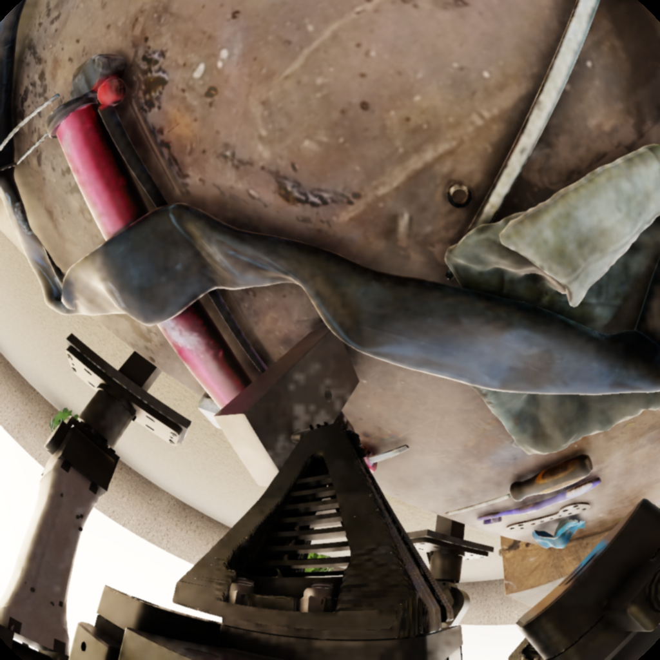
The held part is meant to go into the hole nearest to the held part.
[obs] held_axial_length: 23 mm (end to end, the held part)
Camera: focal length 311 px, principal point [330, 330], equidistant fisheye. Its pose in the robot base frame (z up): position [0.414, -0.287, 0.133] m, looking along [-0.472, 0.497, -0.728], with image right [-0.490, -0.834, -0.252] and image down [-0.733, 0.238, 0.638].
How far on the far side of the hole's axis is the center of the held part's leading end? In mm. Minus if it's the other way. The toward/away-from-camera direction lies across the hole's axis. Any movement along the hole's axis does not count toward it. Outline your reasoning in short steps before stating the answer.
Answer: Leading end at [293, 437], hole at [297, 437]
Gap along the axis ≈ 0.8 mm
Pushed straight in, it lands at [291, 437]
Its miss has a component of 5.3 px to the near side
Scale that way ≈ 1.51 px/mm
Offset = 5.3 / 1.51 = 3.5 mm
Answer: -3.5
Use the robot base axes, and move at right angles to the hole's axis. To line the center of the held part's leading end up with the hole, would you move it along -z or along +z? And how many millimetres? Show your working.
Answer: Move toward the bottom of the picture ≈ 0.0 mm, along [-0.57, 0.00, 0.82]
Move to the far side ≈ 3.5 mm, along [-0.82, 0.00, -0.57]
z: 0.0 × 0.82 + 3.5 × -0.57 = -2.0 mm
Answer: -z, 2.0 mm
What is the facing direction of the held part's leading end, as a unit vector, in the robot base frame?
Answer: [-0.01, 1.00, 0.02]
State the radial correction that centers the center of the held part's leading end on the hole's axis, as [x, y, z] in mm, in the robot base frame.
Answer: [-2.9, 0.0, -2.0]
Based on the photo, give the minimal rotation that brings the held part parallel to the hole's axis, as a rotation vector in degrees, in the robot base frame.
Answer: [-1, 0, -1]
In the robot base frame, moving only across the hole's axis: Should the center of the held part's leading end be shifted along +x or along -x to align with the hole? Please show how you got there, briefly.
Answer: Move toward the bottom of the picture ≈ 0.0 mm, along [-0.57, 0.00, 0.82]
Move to the far side ≈ 3.5 mm, along [-0.82, 0.00, -0.57]
x: 0.0 × -0.57 + 3.5 × -0.82 = -2.9 mm
Answer: -x
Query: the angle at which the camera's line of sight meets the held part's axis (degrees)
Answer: 50°
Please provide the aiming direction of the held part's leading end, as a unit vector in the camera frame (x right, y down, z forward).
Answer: [-0.83, 0.26, 0.49]
